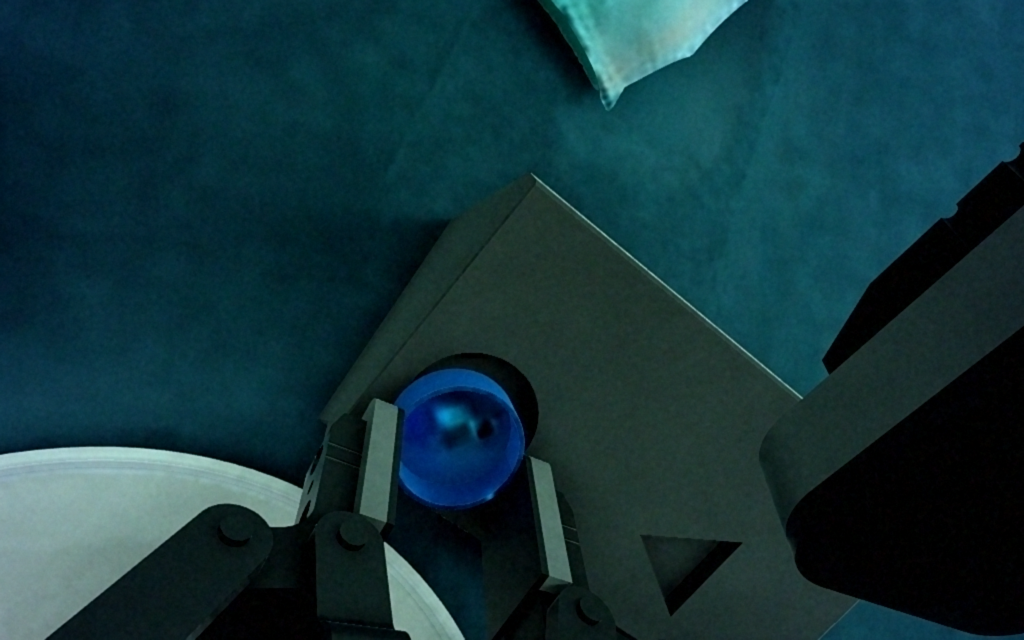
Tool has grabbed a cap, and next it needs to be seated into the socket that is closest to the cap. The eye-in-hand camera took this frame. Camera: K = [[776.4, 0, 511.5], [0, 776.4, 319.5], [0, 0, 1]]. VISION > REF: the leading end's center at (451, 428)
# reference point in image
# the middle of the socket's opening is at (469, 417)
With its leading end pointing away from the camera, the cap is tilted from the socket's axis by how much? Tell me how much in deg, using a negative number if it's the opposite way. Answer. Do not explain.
1

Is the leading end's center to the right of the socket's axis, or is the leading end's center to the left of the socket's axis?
Left

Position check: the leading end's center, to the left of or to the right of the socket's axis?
Left

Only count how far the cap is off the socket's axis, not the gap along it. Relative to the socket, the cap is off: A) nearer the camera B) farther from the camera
B

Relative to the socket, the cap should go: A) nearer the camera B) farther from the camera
A

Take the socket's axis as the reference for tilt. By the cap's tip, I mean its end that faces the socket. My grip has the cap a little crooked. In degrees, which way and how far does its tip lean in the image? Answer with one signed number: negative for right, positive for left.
5°

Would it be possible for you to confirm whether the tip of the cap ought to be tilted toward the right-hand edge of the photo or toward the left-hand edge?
It ought to be tilted toward the right-hand edge.
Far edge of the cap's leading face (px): (459, 485)
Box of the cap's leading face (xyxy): [386, 368, 515, 486]
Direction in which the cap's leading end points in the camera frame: [-0.20, -0.29, 0.94]
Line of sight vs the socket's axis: 26°
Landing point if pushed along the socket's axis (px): (451, 423)
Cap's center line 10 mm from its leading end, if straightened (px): (453, 449)
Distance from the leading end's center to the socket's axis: 5 mm
